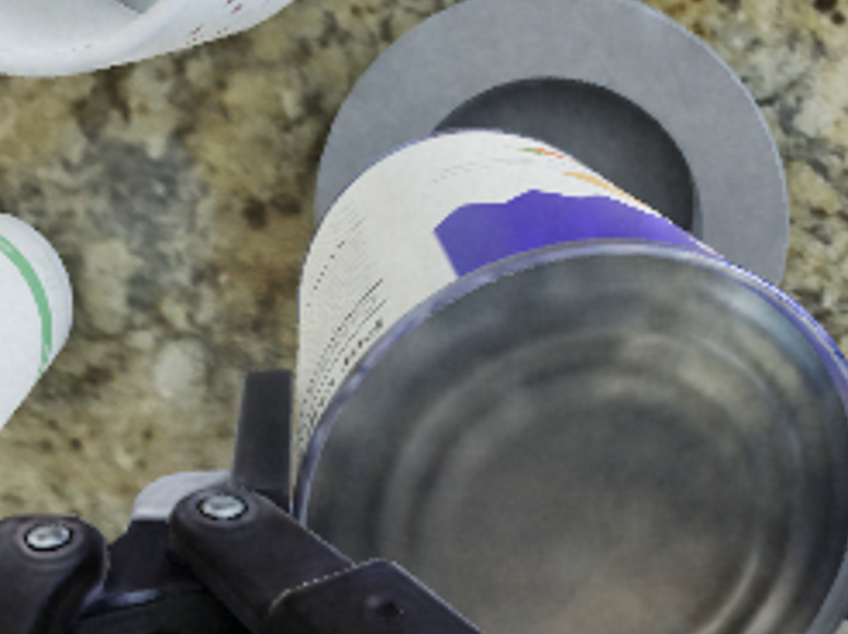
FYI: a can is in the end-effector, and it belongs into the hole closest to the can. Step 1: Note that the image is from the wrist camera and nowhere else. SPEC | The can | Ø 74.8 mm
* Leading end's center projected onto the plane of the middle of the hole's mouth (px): (496, 232)
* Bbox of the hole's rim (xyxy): [400, 77, 702, 370]
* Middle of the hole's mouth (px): (550, 228)
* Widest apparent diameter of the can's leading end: 350 px
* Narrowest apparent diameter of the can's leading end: 333 px

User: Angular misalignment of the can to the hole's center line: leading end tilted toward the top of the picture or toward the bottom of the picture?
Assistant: Down

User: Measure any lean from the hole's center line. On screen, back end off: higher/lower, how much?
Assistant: Higher, 3°

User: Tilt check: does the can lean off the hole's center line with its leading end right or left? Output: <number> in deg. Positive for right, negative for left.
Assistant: -13
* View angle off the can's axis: 17°

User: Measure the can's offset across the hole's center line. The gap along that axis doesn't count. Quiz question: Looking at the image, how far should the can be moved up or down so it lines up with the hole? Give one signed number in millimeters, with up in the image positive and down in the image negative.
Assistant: +2.1 mm

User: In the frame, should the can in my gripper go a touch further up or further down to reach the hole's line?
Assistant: up

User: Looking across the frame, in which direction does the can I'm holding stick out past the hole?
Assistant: To the left.

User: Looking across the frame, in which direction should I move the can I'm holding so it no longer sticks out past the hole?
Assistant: To the right.
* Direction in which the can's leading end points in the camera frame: [-0.04, -0.39, 0.92]
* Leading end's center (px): (474, 303)

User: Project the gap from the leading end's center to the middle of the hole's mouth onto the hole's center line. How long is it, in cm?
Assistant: Unclear from nearly end-on: about 4.00 to 7.10 cm. A side view would help.
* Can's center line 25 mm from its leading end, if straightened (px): (462, 343)
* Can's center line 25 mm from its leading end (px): (492, 337)
